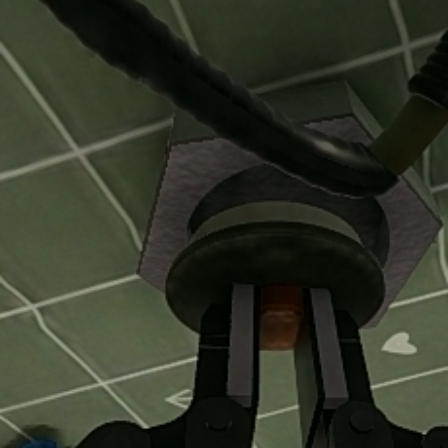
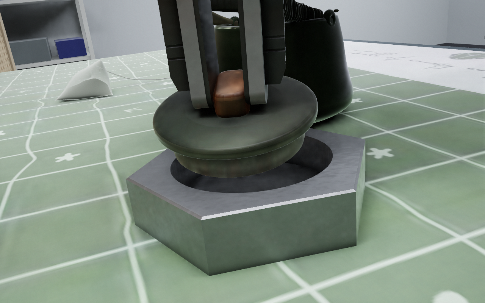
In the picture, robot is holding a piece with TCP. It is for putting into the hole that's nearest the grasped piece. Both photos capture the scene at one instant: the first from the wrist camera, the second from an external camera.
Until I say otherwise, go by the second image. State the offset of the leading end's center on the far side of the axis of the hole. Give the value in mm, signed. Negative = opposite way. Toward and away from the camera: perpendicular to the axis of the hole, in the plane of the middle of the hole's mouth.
+2.9

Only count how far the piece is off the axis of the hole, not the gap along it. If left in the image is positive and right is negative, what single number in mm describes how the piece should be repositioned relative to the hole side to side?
-3.8 mm

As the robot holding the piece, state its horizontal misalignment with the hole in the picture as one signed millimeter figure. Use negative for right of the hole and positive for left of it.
+3.8 mm

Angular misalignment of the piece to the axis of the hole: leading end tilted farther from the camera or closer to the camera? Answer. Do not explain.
Farther

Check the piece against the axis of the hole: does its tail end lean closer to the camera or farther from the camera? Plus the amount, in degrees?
13° closer

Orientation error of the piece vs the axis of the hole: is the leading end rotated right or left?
Right

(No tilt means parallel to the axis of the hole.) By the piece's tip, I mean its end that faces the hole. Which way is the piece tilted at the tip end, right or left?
Right
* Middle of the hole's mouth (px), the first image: (289, 251)
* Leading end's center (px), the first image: (276, 259)
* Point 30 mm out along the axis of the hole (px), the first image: (294, 325)
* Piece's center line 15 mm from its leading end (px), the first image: (277, 303)
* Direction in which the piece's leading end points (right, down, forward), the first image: [-0.06, -0.84, 0.55]
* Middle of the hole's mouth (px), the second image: (250, 157)
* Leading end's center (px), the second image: (238, 138)
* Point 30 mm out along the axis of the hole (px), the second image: (242, 77)
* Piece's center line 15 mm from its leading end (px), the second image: (233, 103)
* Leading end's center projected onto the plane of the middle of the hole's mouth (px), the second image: (240, 155)
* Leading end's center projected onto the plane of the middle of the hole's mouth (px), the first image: (276, 243)
